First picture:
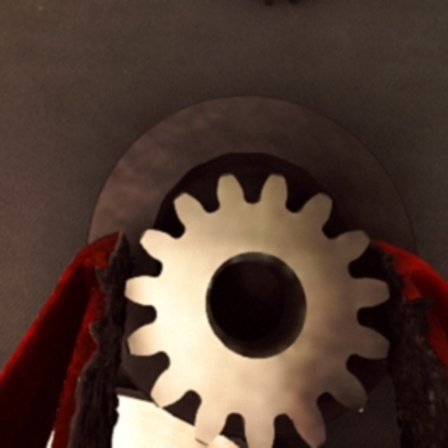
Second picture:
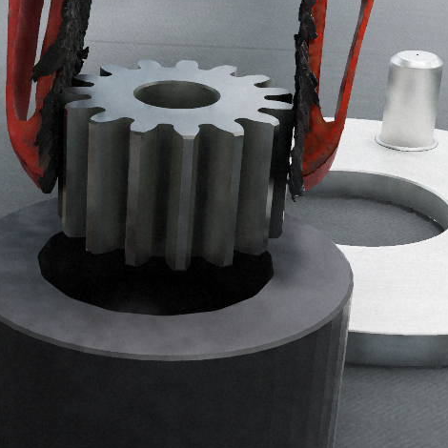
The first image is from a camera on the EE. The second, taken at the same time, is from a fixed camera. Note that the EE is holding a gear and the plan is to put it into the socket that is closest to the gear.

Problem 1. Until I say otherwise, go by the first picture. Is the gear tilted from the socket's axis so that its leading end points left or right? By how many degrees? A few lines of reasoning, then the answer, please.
Leading end at [246, 300]
20 mm back along its center line: [253, 302]
If it were straight, that would be at [255, 304]
The difference has a component of 2.1 px left
At about 6.05 px/mm, that's 2.1 / 6.05 = 0.3 mm
Its tail end leans asin(0.3 / 20) = 1° that way, so its leading end points right
=> 1° right
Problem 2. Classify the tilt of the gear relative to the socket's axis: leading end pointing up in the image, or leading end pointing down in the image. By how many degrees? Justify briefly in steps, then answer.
Leading end at [246, 300]
20 mm back along its center line: [253, 302]
If it were straight, that would be at [255, 304]
The difference has a component of 1.4 px up in the image
At about 6.42 px/mm, that's 1.4 / 6.42 = 0.2 mm
Its tail end leans asin(0.2 / 20) = 1° that way, so its leading end points down in the image
=> 1° down
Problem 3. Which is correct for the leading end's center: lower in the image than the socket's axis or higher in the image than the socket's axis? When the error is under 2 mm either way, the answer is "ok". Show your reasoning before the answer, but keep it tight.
Leading end at [246, 300], socket at [249, 250]
Gap along the axis ≈ 3.7 mm
Pushed straight in, it lands at [245, 299]
Its miss has a component of 49.4 px down in the image
Scale that way ≈ 4.95 px/mm
Offset = 49.4 / 4.95 = 10.0 mm
=> Lower
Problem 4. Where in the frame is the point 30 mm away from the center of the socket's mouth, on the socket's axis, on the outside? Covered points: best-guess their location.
[265, 239]
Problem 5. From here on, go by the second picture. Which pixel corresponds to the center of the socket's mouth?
[154, 260]
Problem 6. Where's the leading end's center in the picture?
[169, 220]
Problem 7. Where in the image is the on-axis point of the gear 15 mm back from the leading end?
[173, 146]
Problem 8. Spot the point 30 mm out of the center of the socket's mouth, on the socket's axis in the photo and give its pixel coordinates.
[160, 104]
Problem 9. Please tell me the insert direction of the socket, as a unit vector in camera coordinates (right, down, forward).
[0.02, 0.89, 0.45]
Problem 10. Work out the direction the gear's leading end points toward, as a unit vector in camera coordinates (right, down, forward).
[0.00, 0.89, 0.46]
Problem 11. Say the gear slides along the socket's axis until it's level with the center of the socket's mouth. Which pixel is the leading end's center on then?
[168, 238]
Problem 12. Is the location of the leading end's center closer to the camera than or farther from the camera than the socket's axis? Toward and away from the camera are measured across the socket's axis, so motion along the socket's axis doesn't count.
Farther
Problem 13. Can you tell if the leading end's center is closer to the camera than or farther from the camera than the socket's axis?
Farther
